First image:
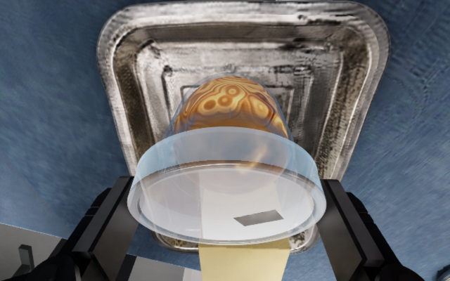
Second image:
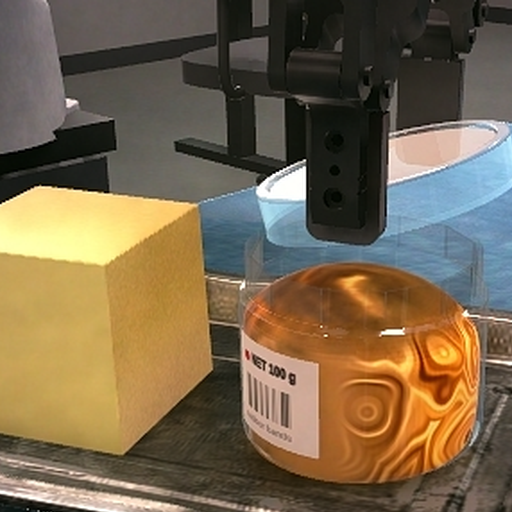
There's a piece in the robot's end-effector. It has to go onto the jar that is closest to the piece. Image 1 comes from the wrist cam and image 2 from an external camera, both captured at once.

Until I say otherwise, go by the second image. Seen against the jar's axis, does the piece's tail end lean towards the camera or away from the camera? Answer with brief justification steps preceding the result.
If it were straight, the piece would be seen about 73° from end-on
It's seen about 77° from end-on
Its tail end leans 77 - 73 = 4° away from the camera, so its leading end points towards the camera
So: away
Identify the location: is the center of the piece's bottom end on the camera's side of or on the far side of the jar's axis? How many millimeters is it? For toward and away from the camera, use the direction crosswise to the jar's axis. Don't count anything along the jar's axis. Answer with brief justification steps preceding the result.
The second image: leading end at [391, 201], jar at [364, 249]
The first image: leading end at [226, 187], jar at [227, 176]
Let g be the gap along the axis, d the offset away from the second image's camera, and s the offset to the right in the second image
s ≈ 8.8 mm
In the second image it looks 15.3 mm out along the axis: 0.94 g + 0.33 d = 15.3
In the first image it looks -0.4 mm across the axis (right is positive): -0.95 d - 0.32 s = -0.4
Solving: g = 17.2 mm, d = -2.5 mm
So: camera's side, 2.5 mm
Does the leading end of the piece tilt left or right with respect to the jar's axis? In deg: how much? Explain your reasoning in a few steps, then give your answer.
Leading end at [391, 201]
10 mm back along its center line: [384, 172]
If it were straight, that would be at [392, 171]
The difference has a component of 7.8 px left
At about 3.14 px/mm, that's 7.8 / 3.14 = 2.5 mm
Its tail end leans asin(2.5 / 10) = 14° that way, so its leading end points right
So: right, 14 degrees
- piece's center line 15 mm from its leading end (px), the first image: [226, 218]
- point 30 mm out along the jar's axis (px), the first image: [226, 222]
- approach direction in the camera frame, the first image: [0.03, -0.56, 0.83]
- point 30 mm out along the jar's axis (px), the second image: [364, 160]
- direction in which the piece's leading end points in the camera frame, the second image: [0.25, 0.93, 0.28]
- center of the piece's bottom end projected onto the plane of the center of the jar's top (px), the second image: [391, 251]
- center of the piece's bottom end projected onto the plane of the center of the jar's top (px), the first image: [227, 164]
